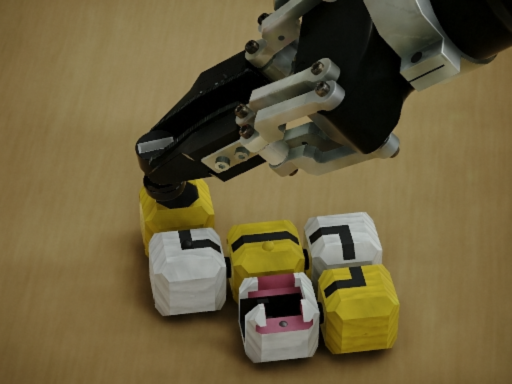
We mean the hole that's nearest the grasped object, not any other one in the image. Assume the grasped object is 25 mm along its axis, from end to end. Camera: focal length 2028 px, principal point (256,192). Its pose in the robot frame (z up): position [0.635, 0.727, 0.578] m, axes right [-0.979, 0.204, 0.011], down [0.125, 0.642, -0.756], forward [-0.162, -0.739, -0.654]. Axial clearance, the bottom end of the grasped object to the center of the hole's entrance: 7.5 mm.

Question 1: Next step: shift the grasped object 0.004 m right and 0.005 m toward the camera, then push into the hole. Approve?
Not yet. That move goes the wrong way. Tilt the grasped object's tail end 8.0 deg right and 5.7 deg away from the camera, pivoting on its bottom. Move the grasped object 0.004 m right and 0.005 m away from the camera. Then guide it straight in.
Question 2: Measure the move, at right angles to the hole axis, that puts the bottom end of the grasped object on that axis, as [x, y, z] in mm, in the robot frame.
[-4.9, -4.1, 0.0]
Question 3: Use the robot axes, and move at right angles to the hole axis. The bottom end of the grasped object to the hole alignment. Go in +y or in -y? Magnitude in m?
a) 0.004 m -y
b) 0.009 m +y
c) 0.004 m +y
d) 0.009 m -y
a
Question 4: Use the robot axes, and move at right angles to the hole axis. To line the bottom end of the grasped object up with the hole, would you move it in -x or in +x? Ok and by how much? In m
-x, 0.005 m
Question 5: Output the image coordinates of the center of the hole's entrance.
(176,193)
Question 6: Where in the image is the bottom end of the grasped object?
(165,187)
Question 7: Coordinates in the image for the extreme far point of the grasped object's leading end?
(165,173)
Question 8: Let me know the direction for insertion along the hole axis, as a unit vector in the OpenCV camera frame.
[-0.01, 0.76, 0.65]
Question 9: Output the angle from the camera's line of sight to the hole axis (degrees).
49.1 deg
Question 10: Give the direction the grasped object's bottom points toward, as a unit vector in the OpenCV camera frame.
[0.12, 0.68, 0.72]
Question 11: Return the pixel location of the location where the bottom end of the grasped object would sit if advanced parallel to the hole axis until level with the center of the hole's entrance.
(166,201)
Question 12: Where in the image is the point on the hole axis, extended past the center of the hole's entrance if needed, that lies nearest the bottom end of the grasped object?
(175,179)
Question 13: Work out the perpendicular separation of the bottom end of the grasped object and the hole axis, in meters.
0.006 m
